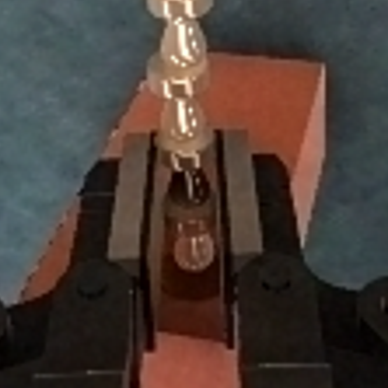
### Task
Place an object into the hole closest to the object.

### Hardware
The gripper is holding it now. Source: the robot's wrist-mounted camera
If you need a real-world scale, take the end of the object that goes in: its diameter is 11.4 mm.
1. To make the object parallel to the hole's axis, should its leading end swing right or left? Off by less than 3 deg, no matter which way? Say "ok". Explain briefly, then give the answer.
Leading end at [194, 260]
50 mm back along its center line: [178, 59]
If it were straight, that would be at [180, 54]
The difference has a component of 2.2 px left
At about 5.48 px/mm, that's 2.2 / 5.48 = 0.4 mm
Its rear end leans asin(0.4 / 50) = 0° that way
Final answer: ok
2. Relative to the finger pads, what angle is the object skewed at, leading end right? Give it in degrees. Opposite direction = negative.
1
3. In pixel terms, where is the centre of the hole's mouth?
[197, 271]
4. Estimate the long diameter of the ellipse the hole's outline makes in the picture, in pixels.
76 px
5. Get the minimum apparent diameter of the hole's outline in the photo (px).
54 px
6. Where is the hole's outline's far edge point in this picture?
[195, 244]
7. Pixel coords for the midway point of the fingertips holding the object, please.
[188, 189]
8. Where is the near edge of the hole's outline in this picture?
[199, 299]
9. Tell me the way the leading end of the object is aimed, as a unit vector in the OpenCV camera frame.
[0.04, 0.88, 0.48]
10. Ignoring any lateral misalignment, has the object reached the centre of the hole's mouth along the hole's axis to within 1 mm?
Yes
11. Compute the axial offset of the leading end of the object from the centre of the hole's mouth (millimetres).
0.2 mm
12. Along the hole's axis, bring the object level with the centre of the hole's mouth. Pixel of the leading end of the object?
[194, 261]
